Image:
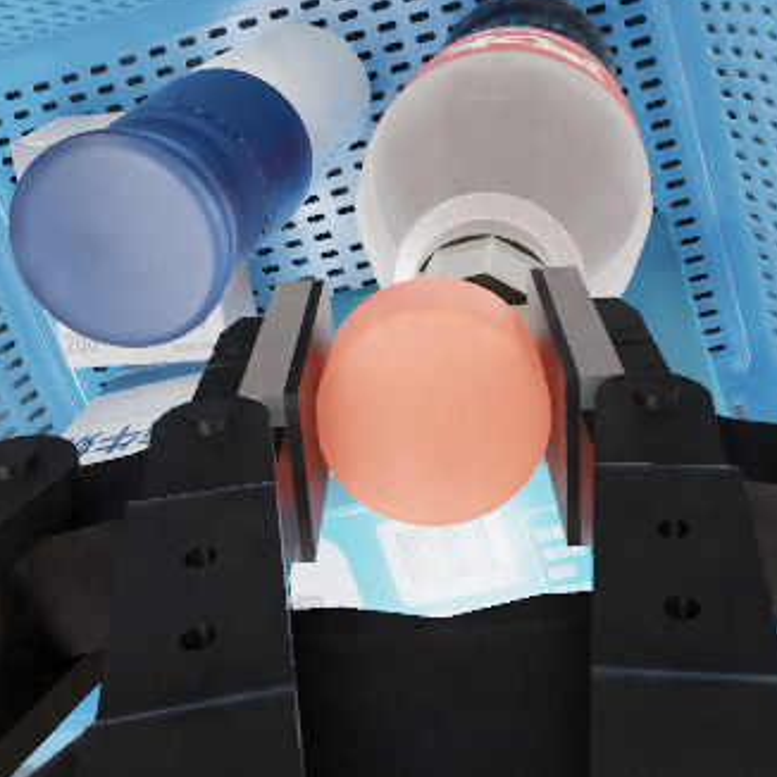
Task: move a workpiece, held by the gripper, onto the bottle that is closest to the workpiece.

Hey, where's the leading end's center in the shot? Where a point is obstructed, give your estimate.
(434, 376)
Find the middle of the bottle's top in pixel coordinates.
(477, 338)
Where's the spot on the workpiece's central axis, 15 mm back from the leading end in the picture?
(433, 418)
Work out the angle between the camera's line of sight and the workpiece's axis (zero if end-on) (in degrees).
20°
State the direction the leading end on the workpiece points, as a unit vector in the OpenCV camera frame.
[-0.01, -0.24, 0.97]
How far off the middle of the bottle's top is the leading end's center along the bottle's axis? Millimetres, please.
14.4 mm
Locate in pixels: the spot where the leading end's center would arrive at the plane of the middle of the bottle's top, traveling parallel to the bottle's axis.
(445, 334)
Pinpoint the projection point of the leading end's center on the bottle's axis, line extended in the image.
(469, 381)
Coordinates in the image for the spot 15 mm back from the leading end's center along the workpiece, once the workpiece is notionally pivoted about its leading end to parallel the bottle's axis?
(420, 428)
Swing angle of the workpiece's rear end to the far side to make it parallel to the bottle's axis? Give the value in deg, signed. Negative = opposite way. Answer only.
+7
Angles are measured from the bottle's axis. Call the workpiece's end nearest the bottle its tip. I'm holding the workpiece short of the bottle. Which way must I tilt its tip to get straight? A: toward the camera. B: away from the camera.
A
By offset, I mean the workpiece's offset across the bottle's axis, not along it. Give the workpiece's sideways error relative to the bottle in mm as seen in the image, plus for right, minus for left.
-4.9 mm
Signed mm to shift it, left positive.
-4.9 mm
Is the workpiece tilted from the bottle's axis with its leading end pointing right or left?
left
